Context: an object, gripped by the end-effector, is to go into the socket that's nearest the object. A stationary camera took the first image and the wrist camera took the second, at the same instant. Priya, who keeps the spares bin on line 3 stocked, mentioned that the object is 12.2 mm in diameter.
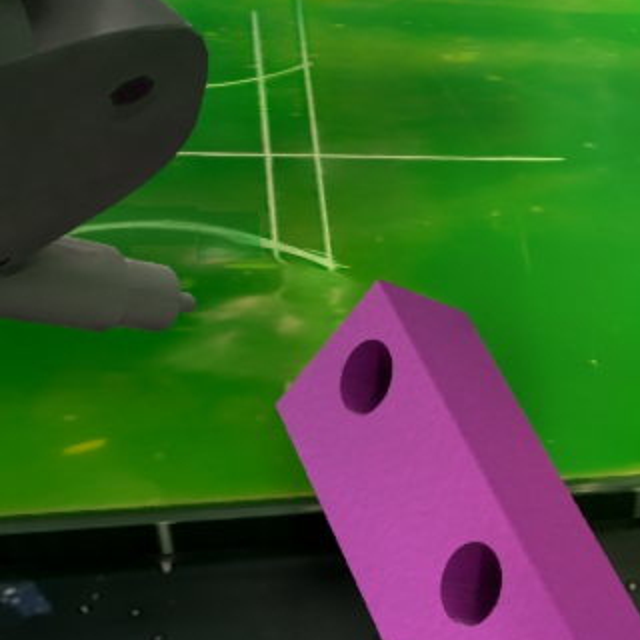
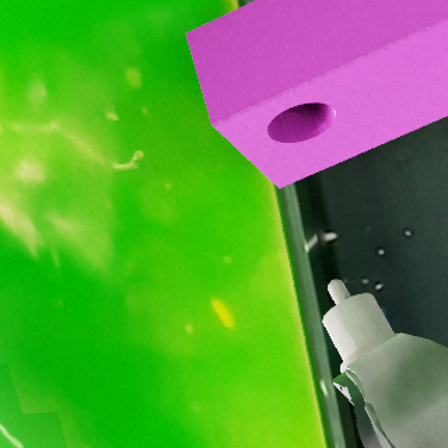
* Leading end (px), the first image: (194, 304)
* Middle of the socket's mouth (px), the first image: (366, 377)
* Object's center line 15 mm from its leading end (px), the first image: (103, 288)
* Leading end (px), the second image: (332, 280)
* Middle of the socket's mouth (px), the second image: (301, 123)
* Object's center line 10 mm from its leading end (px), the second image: (358, 328)
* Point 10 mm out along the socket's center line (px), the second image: (316, 169)
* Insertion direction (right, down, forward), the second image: [-0.29, -0.89, 0.35]
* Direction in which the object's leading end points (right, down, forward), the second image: [-0.45, -0.82, 0.35]
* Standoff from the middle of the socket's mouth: 32.0 mm
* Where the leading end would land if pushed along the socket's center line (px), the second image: (284, 127)
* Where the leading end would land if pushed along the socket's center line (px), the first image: (364, 359)

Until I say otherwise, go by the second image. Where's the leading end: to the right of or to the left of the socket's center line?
Left

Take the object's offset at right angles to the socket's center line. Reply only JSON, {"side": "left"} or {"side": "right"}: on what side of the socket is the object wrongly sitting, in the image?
{"side": "left"}

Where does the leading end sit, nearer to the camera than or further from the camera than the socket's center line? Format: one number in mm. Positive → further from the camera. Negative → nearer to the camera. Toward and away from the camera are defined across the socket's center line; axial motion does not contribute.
-0.6

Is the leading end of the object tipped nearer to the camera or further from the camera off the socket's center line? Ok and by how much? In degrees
0°

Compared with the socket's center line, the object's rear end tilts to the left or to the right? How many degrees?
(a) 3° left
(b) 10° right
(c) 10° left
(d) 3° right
b

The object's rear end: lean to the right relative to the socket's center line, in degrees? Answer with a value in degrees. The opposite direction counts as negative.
+10
